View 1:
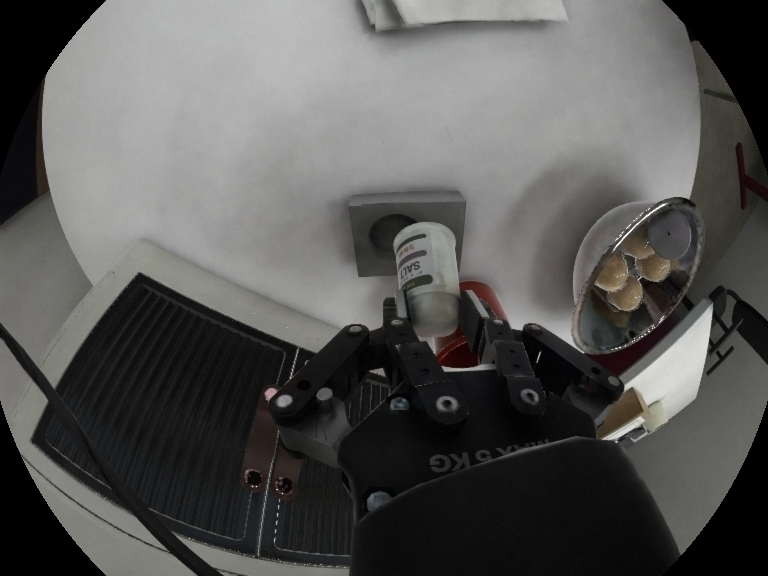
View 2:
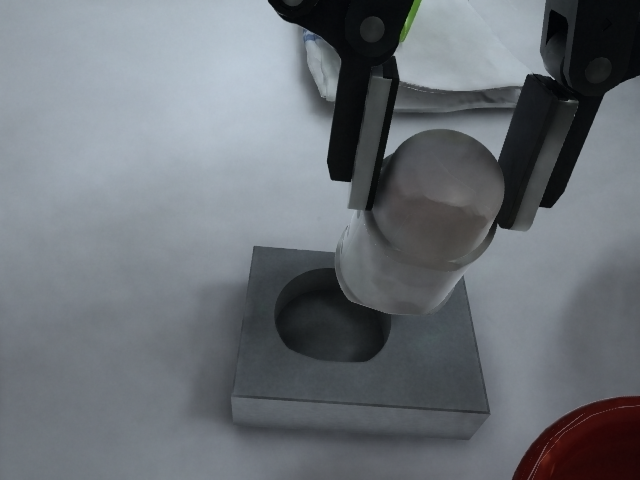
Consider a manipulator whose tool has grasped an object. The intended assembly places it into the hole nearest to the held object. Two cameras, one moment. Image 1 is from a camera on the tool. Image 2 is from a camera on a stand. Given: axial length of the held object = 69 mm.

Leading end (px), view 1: (424, 243)
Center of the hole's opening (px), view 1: (395, 239)
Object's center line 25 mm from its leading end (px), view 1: (428, 271)
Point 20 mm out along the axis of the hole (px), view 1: (396, 252)
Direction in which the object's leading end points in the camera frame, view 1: [-0.02, -0.86, 0.52]
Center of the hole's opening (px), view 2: (333, 314)
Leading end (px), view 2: (394, 264)
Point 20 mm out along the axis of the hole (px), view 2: (339, 283)
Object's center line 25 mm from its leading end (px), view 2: (411, 240)
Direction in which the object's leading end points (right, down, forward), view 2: [-0.08, 0.36, 0.93]
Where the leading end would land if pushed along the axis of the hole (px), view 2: (383, 299)
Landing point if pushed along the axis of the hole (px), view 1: (420, 229)
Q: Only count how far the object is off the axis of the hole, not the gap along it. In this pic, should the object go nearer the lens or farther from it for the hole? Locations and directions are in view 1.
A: Farther
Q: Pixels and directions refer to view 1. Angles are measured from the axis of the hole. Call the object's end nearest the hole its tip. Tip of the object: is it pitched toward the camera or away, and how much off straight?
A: Toward, 20°
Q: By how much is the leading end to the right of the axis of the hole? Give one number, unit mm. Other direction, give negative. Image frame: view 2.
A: 18
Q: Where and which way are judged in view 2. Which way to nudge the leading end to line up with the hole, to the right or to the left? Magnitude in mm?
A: 18 mm left
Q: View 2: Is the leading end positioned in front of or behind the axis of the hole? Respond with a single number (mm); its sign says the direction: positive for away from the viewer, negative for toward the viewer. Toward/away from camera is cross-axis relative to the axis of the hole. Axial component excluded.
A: 13
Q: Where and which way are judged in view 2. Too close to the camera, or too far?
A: Too far.
